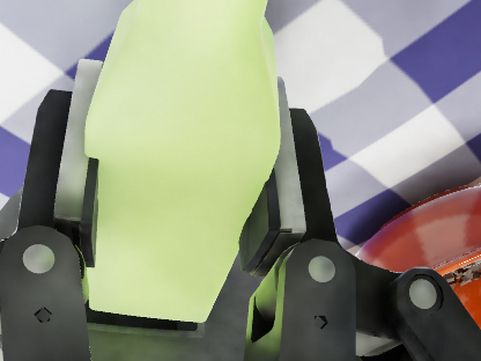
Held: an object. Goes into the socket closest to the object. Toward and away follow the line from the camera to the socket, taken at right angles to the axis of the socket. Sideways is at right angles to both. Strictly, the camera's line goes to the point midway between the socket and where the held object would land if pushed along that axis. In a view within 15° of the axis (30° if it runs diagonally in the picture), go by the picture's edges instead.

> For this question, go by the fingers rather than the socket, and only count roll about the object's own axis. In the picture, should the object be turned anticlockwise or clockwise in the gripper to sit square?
anticlockwise
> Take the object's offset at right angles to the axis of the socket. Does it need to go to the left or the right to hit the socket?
left
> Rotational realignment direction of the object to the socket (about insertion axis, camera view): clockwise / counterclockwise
counterclockwise
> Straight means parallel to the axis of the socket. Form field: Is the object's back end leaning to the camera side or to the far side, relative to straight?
The back end leans 4° to the camera side.
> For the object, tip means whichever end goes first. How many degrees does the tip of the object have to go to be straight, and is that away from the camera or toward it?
4°, toward the camera
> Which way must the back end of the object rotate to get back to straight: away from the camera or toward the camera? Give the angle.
Away from the camera, 4°
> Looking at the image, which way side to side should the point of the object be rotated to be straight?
Left
